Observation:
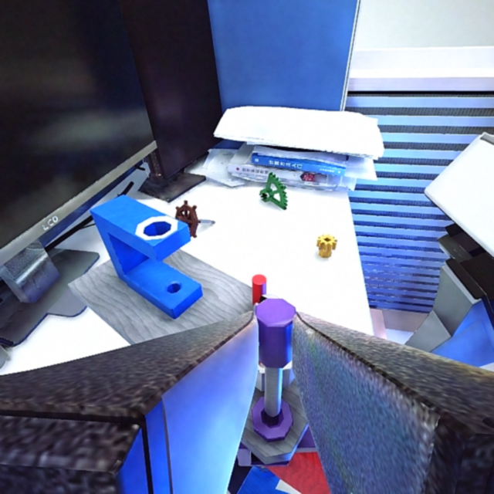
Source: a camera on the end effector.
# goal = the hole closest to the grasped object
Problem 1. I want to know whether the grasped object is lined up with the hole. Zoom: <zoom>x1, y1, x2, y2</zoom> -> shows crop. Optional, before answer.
<zoom>210, 370, 310, 470</zoom>
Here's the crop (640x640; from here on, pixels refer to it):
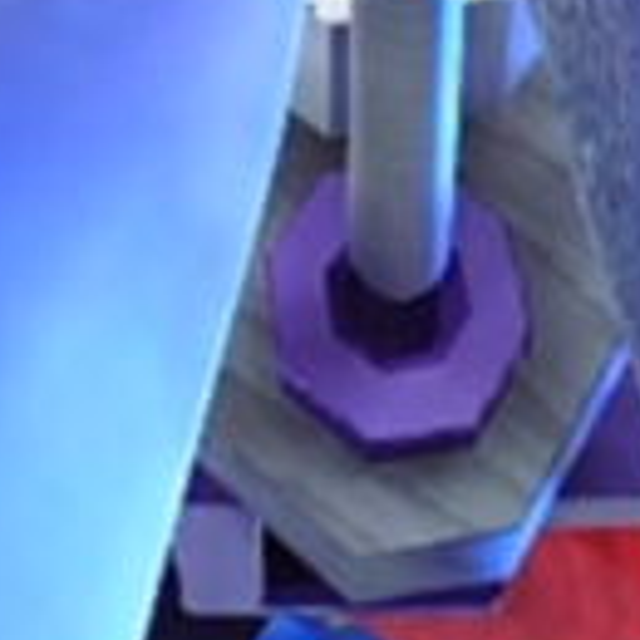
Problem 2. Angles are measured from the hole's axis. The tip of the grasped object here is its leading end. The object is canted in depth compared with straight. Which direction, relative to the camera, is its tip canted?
Toward the camera
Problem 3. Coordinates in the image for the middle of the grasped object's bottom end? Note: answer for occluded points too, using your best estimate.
[397, 273]
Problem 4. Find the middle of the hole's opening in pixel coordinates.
[397, 292]
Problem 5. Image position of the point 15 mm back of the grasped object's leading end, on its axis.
[401, 151]
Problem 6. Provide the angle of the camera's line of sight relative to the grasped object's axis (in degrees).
28
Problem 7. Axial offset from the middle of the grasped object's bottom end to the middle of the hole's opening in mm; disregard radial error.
1.9 mm
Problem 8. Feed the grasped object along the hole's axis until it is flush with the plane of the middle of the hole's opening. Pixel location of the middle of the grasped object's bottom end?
[396, 284]
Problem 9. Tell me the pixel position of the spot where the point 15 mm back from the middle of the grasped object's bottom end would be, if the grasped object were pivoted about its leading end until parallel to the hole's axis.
[402, 177]
